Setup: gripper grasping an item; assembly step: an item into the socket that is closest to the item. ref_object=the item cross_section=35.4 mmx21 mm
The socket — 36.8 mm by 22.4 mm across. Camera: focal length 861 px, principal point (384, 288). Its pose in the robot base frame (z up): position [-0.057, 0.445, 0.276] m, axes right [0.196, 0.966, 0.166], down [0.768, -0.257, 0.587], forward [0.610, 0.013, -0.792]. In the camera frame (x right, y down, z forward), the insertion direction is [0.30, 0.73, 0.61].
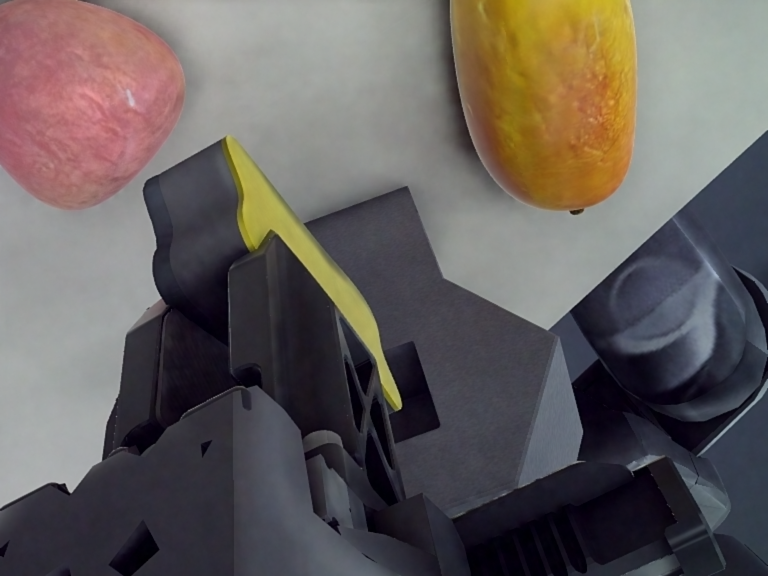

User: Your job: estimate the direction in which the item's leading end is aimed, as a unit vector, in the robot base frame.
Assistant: [0.94, 0.26, -0.21]
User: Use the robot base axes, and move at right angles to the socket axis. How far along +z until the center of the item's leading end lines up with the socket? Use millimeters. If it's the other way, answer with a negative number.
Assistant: -19
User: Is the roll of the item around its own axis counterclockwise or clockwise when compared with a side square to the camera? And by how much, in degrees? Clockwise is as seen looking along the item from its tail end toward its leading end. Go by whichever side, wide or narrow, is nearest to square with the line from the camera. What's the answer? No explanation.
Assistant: 21.4 deg clockwise
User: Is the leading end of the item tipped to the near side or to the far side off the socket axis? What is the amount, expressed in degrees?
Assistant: 10.9 deg to the far side
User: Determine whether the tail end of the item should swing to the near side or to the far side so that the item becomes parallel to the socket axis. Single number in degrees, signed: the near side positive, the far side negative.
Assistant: -10.9
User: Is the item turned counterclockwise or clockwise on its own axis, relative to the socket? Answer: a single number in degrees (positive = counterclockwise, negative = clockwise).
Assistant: 1.3
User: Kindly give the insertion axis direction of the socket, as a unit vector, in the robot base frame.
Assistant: [0.99, 0.11, 0.00]
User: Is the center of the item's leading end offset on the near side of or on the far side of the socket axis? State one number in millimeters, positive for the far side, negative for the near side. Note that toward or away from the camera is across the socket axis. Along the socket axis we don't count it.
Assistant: -18
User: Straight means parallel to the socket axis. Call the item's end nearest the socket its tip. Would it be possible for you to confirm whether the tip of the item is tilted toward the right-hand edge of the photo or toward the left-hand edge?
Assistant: It is tilted toward the right-hand edge.
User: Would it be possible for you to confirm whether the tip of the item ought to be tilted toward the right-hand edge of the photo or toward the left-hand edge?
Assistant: It ought to be tilted toward the left-hand edge.
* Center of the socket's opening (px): (388, 394)
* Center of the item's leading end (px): (352, 376)
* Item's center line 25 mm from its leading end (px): (303, 325)
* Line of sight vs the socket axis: 46.0 deg
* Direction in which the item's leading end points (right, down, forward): [0.40, 0.53, 0.75]
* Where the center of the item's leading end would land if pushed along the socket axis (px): (387, 449)
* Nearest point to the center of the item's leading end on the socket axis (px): (356, 322)
